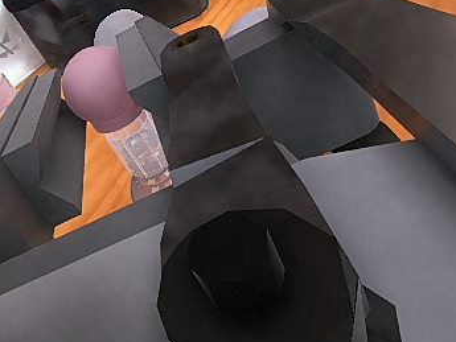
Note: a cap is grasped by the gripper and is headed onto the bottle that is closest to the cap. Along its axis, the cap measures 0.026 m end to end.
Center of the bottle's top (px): [126, 121]
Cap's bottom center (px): [118, 114]
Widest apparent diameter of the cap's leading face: 57 px
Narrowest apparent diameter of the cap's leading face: 27 px
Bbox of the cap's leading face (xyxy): [94, 96, 144, 134]
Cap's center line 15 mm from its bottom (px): [97, 79]
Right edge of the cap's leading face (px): [143, 100]
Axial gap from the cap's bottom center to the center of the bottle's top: 0.0040 m
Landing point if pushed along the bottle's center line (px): [124, 122]
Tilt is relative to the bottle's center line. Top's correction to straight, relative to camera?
8° toward the camera.
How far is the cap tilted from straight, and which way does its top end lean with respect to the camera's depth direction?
8 degrees, top end away from the camera
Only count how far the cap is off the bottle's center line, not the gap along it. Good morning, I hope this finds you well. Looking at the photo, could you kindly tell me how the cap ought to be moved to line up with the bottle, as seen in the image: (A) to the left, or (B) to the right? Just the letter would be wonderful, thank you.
B
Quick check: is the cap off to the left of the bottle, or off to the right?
It's off to the left.
